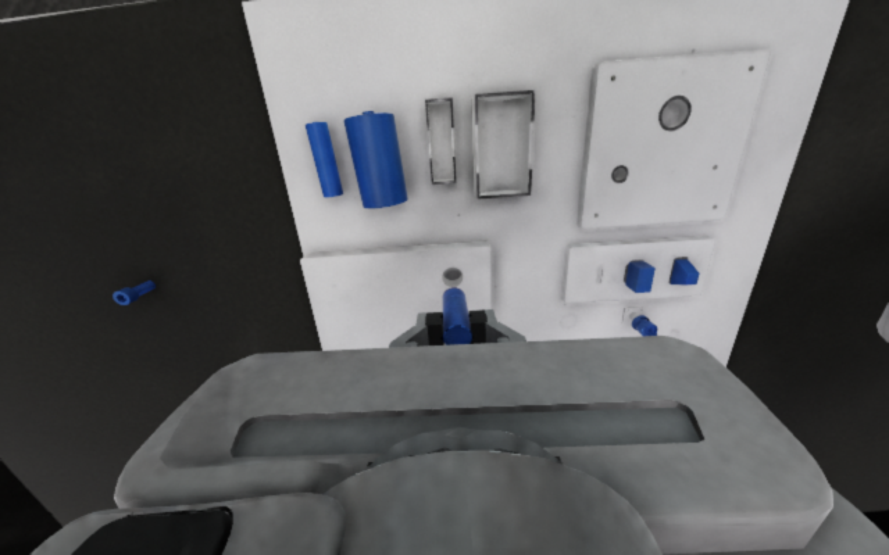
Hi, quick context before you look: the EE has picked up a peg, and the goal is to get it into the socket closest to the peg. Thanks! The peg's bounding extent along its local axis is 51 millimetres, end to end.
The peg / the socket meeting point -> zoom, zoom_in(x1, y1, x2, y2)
zoom_in(400, 230, 540, 370)
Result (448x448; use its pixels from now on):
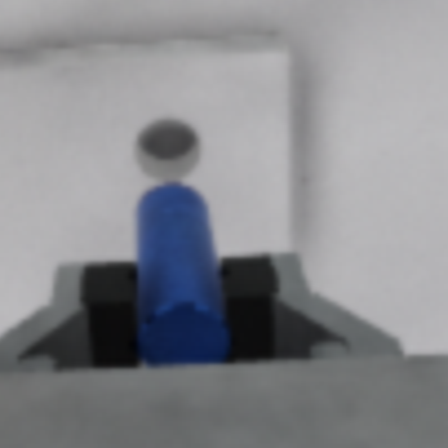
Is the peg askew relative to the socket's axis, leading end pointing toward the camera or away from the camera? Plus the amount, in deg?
away, 1 deg
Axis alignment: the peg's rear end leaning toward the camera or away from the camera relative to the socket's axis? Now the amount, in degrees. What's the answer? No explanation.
toward, 1 deg
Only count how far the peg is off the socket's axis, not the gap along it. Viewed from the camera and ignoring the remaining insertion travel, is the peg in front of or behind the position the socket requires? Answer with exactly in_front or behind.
in_front
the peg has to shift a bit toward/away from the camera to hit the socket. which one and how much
away, 2 mm
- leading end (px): (172, 215)
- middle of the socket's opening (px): (167, 150)
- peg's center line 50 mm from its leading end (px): (183, 341)
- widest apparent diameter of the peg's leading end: 75 px
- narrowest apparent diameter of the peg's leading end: 66 px
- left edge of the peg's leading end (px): (134, 218)
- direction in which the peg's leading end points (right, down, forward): [-0.01, -0.37, 0.93]
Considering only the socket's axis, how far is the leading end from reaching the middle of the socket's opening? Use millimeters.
Hard to tell from this far: roughly 20 to 47 mm. A closer look would settle it.
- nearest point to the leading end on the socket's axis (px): (173, 223)
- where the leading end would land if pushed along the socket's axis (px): (166, 143)
